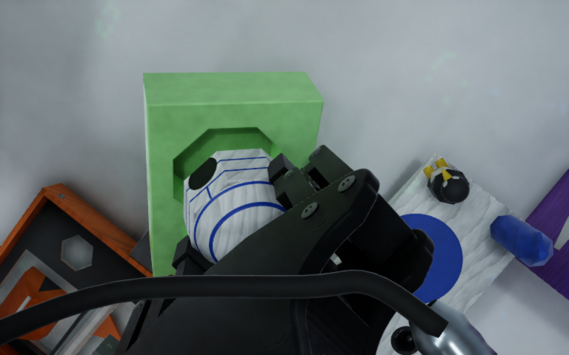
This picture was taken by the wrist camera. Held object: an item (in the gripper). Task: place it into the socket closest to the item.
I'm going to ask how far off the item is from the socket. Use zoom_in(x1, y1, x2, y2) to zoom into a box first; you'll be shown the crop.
zoom_in(110, 90, 300, 280)
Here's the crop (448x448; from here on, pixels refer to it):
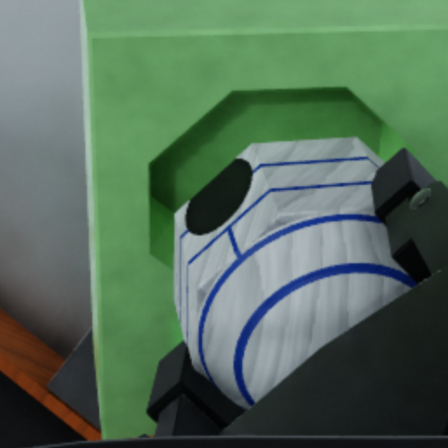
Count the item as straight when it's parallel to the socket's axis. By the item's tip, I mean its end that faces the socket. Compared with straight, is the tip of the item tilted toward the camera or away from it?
The tip is tilted 2° away from the camera.
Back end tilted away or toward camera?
toward
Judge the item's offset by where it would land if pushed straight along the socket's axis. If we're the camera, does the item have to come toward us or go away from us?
toward us
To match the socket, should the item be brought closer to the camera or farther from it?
Closer
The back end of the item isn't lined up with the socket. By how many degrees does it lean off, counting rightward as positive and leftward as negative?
+3°
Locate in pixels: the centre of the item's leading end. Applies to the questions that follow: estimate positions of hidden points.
(297, 245)
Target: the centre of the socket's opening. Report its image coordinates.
(282, 201)
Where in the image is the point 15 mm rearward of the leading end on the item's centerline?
(320, 303)
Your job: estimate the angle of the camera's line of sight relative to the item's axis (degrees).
38
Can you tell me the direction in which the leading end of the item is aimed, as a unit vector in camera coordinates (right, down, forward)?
[-0.30, -0.54, 0.78]
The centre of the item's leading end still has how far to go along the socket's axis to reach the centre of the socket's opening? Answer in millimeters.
9.1 mm
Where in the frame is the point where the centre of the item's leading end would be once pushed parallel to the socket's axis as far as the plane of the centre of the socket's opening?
(286, 210)
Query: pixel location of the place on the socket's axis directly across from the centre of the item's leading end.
(293, 236)
